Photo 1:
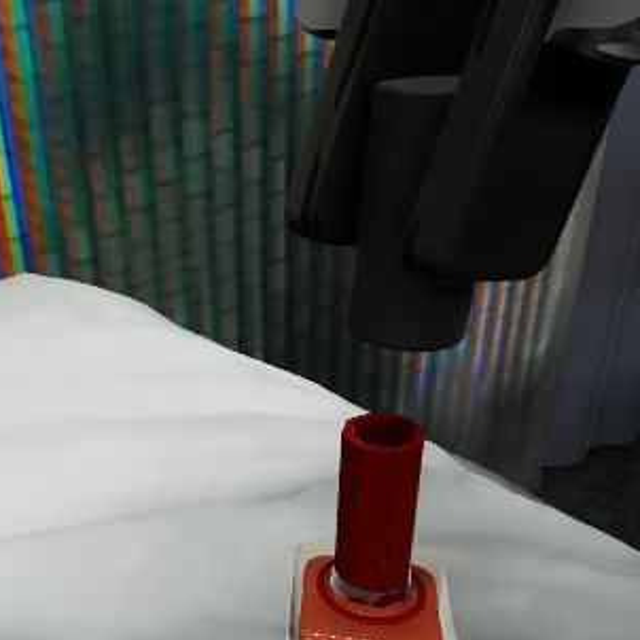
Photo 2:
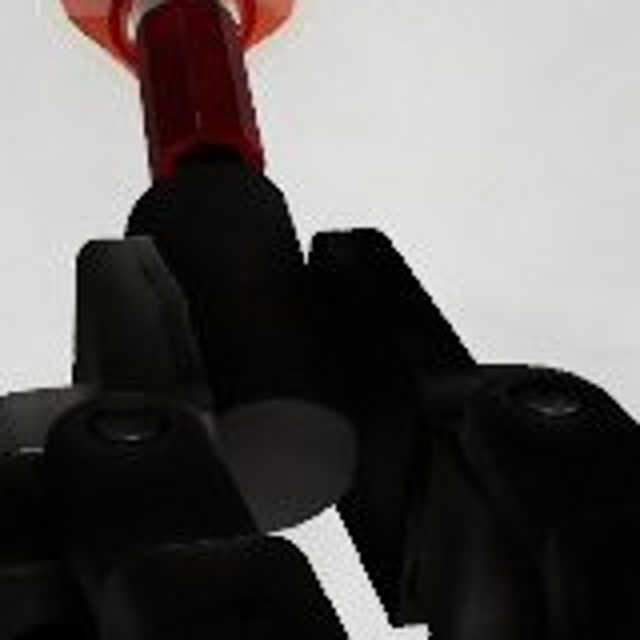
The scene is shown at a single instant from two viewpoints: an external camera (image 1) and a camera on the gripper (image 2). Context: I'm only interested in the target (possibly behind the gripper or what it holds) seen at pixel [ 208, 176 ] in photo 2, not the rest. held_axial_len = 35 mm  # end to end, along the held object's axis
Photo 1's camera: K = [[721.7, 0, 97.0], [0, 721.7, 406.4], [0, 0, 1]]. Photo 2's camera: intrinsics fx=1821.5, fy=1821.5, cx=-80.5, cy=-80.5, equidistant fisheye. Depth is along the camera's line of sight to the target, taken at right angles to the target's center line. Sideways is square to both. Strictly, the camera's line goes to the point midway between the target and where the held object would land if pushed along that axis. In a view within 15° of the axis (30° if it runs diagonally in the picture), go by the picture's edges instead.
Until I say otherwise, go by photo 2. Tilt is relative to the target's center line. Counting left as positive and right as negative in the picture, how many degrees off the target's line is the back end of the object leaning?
-3.3°
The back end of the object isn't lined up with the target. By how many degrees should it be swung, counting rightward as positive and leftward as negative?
-3.3°
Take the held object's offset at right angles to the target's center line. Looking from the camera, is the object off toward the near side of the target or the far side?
Near side
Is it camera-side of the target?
Yes.
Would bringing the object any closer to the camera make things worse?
Yes
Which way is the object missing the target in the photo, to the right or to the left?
It's missing it to the left.
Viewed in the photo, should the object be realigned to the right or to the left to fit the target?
Right
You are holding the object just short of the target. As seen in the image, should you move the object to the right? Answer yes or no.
Yes
